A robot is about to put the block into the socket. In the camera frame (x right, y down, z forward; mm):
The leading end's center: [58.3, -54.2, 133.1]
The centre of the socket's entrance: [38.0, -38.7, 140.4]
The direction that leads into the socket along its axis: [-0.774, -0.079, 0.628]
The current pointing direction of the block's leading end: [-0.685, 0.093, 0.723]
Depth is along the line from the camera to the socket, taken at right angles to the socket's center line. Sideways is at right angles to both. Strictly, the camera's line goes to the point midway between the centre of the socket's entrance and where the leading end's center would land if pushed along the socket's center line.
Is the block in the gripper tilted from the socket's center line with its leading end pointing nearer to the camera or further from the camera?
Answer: Further

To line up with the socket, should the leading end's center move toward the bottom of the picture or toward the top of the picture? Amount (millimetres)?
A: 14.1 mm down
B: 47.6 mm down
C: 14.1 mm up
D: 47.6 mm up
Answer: A

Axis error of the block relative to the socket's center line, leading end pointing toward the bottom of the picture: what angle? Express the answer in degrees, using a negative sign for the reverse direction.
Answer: 12

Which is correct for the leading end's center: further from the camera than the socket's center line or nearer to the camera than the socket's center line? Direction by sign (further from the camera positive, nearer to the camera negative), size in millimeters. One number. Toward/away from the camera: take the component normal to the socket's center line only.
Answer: 11.8
